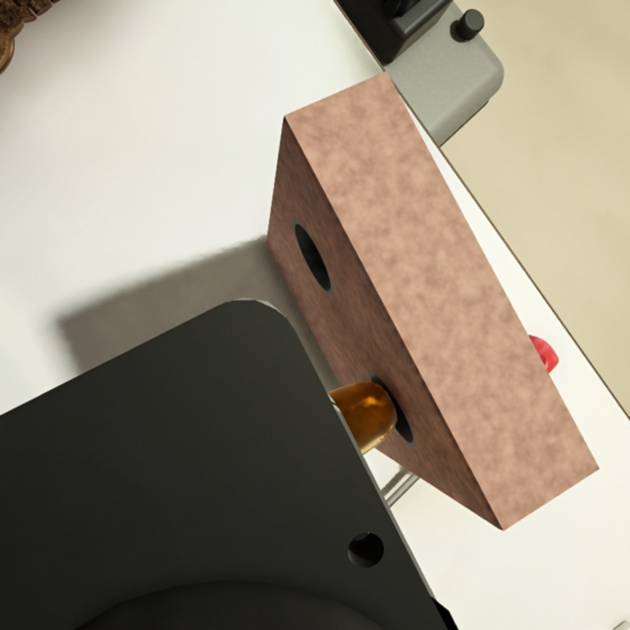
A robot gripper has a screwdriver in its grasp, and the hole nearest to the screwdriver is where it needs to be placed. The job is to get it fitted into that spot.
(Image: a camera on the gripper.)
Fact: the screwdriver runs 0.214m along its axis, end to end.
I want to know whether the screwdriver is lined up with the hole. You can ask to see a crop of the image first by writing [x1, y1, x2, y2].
[300, 280, 480, 460]
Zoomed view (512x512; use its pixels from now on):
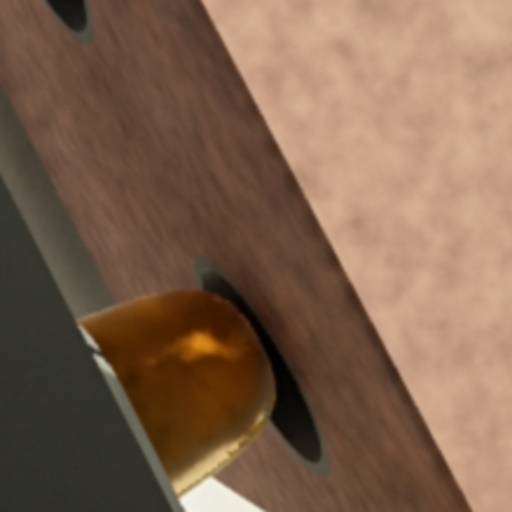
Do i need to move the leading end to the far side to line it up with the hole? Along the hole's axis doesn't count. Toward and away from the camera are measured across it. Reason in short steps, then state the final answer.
Leading end at (254, 341), hole at (259, 364)
Gap along the axis ≈ 0.8 mm
Pushed straight in, it lands at (259, 338)
Its miss has a component of 14.2 px to the near side
Scale that way ≈ 1.85 px/mm
Offset = 14.2 / 1.85 = 7.7 mm
So: yes
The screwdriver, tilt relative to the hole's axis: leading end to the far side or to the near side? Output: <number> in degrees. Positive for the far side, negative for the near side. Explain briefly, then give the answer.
Leading end at (254, 341)
10 mm back along its center line: (177, 383)
If it were straight, that would be at (178, 384)
The difference has a component of 0.3 px to the far side
At about 1.38 px/mm, that's 0.3 / 1.38 = 0.2 mm
Its rear end leans asin(0.2 / 10) = 1° that way, so its leading end points to the near side
So: -1
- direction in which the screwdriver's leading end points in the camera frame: [0.88, -0.44, 0.14]
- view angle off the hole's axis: 78°
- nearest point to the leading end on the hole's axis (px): (253, 367)
